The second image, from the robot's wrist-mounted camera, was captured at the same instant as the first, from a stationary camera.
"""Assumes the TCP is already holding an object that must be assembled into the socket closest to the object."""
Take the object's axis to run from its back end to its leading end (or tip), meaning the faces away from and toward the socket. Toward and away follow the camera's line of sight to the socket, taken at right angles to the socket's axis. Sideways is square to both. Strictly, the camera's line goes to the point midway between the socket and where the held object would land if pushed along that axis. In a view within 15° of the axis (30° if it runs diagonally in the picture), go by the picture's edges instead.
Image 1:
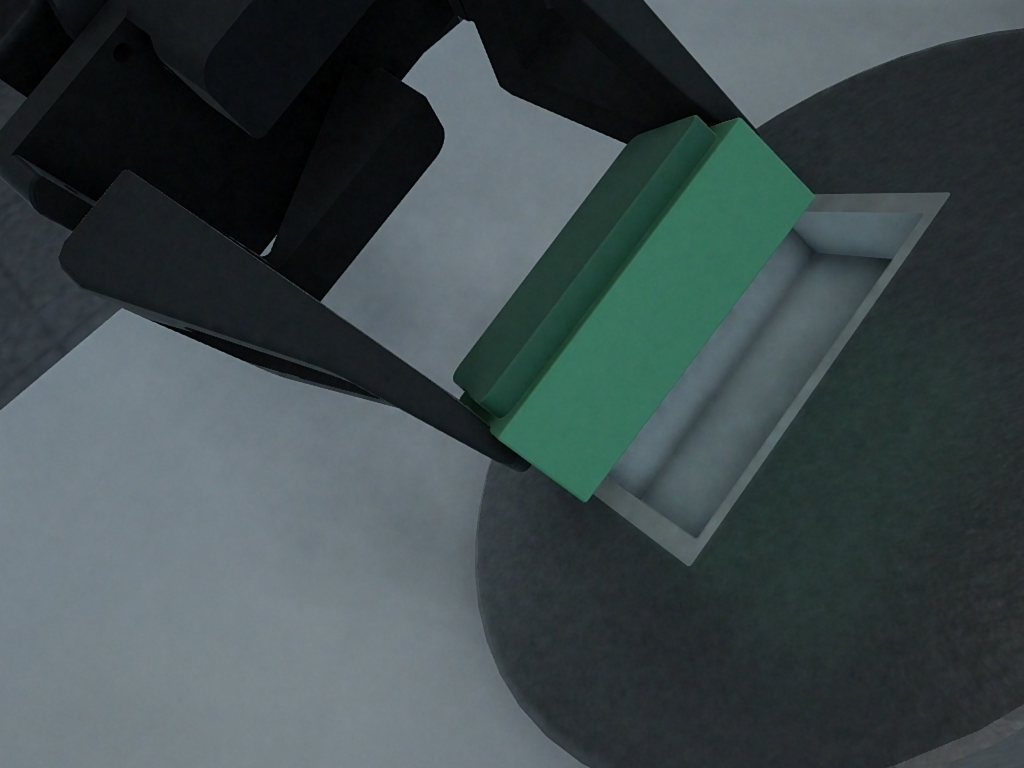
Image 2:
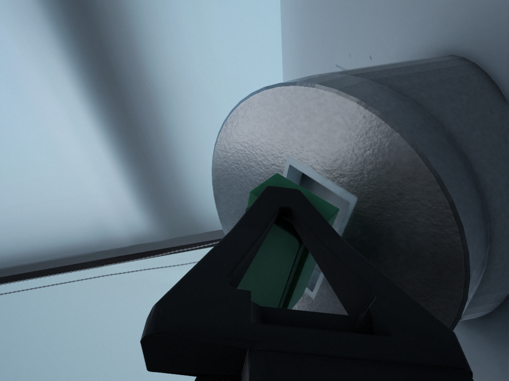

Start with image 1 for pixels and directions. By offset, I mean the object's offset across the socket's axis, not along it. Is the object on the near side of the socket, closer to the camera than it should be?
No

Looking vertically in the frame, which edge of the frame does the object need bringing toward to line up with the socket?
The top edge

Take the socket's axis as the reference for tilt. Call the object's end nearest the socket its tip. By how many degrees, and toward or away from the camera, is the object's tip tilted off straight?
7 degrees, toward the camera.
